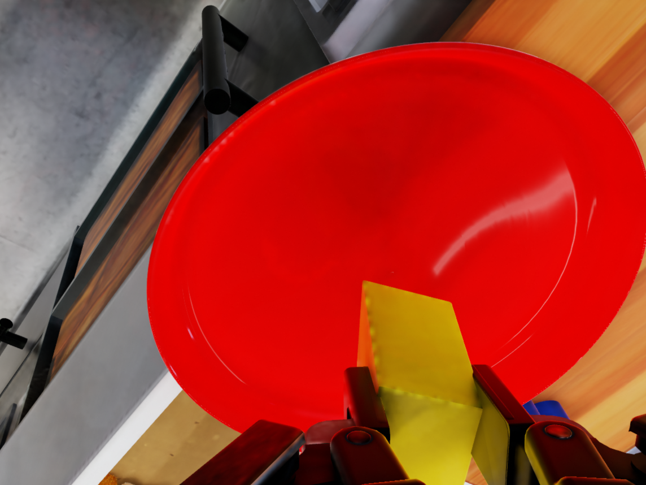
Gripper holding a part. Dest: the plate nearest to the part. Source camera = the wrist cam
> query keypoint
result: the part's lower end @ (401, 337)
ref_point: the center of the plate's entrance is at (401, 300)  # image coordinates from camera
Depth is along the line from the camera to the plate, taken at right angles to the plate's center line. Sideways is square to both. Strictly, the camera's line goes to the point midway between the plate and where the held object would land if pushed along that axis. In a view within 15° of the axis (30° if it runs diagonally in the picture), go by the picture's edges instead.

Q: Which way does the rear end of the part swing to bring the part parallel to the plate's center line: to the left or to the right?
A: right

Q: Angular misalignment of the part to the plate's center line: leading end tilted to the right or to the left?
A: right

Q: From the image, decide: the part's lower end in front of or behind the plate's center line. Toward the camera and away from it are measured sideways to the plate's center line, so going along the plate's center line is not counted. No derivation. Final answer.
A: in front

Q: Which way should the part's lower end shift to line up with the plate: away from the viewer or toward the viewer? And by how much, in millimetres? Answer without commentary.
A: away, 13.7 mm

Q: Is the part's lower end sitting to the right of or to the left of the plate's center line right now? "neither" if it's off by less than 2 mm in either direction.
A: left

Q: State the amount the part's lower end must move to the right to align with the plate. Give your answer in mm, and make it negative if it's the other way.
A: 4.8

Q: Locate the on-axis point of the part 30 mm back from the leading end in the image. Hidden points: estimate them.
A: (417, 415)

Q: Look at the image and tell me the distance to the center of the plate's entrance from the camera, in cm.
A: 22.3 cm

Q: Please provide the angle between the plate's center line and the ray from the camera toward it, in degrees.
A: 43°

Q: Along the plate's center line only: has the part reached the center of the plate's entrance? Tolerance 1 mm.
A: no

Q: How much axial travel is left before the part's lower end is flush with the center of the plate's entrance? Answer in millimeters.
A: 30.9 mm

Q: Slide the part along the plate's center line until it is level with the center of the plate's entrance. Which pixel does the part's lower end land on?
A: (377, 278)

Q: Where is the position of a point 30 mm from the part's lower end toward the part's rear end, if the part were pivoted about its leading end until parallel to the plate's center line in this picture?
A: (431, 412)

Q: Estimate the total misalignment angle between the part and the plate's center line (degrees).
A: 7°

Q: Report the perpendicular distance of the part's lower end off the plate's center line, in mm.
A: 14.5 mm
